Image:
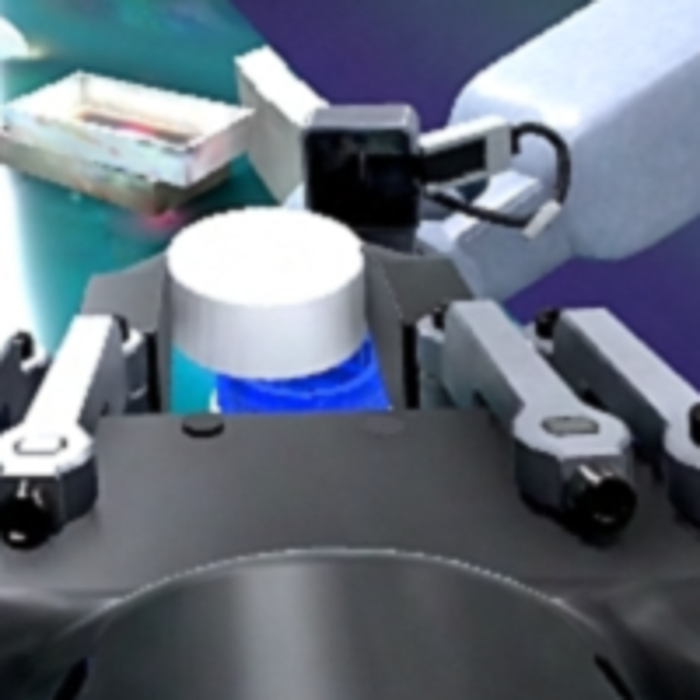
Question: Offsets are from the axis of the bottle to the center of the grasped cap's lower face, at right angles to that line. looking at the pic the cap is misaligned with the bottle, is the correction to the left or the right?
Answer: to the right
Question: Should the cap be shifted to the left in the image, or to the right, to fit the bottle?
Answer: It should be shifted to the right.
